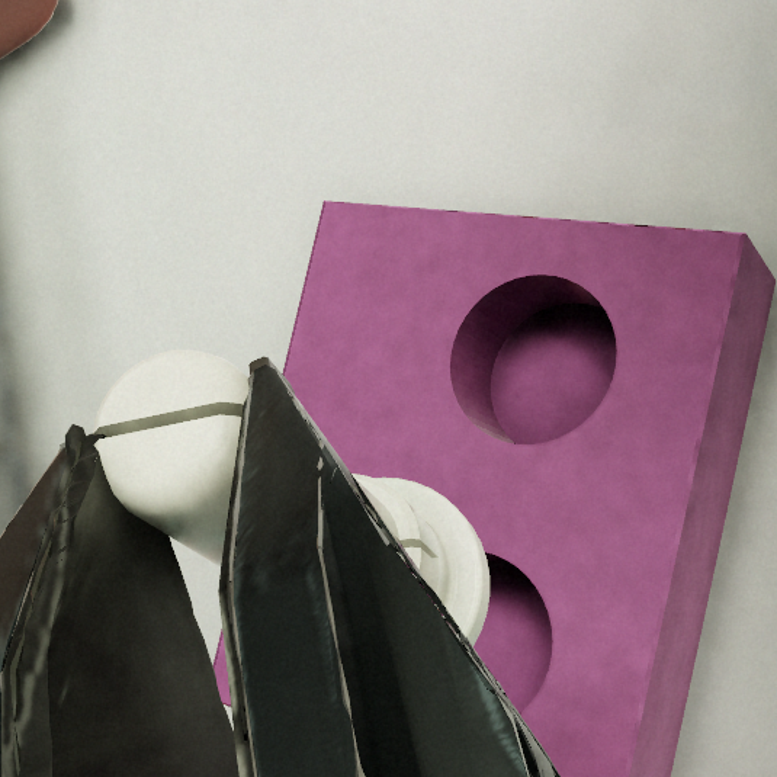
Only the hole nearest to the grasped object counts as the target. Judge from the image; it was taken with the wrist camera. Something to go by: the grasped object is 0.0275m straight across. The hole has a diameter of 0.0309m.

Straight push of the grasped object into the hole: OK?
No. Tilt the grasped object's tail end 12 deg toward the bottom of the picture and 6 deg further from the camera, pivoting on its leading end. Shift the grasped object 5.6 mm toward the bottom of the picture and 15.0 mm further from the camera. Then slide it straight in.
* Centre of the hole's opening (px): (467, 638)
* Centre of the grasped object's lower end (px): (386, 594)
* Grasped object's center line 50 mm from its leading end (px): (204, 455)
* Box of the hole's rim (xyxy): [388, 550, 552, 729]
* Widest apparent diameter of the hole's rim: 179 px
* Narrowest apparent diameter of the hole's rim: 163 px
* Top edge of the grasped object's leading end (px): (400, 490)
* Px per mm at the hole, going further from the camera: 5.3
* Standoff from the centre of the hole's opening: 62.3 mm
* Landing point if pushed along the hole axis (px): (551, 612)
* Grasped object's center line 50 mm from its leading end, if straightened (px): (137, 567)
